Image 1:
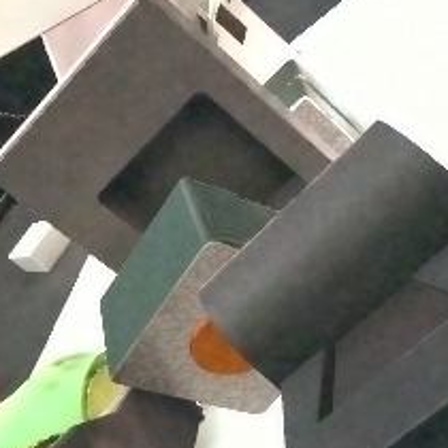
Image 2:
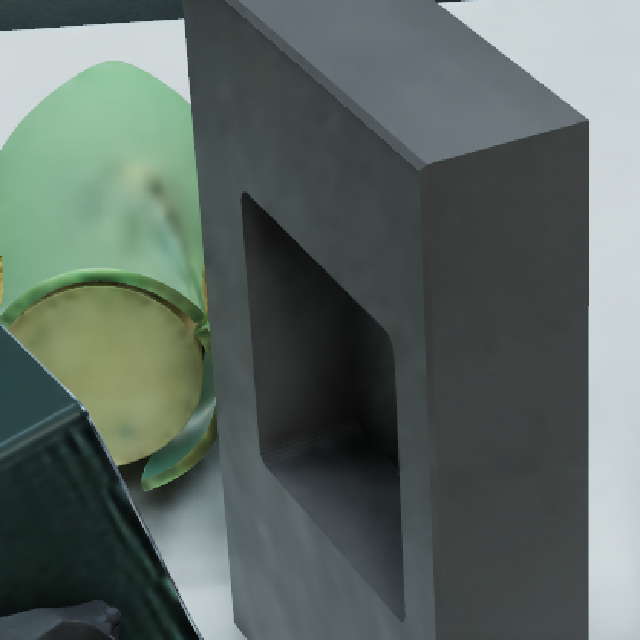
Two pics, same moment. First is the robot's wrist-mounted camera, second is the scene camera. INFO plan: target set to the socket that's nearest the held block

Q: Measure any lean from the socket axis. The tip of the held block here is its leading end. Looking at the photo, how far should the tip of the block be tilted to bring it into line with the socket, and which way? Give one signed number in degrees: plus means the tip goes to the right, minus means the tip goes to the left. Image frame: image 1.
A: 11°
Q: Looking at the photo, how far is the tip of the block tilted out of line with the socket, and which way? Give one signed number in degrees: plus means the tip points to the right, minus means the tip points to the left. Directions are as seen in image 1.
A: -11°
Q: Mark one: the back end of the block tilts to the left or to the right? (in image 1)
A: right
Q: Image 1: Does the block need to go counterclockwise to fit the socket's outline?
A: No
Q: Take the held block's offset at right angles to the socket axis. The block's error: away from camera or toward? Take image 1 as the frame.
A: Away from the camera.
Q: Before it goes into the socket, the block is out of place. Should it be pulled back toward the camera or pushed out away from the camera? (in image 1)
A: Pulled back
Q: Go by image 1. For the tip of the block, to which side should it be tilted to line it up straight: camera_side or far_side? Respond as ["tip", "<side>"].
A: ["tip", "far_side"]
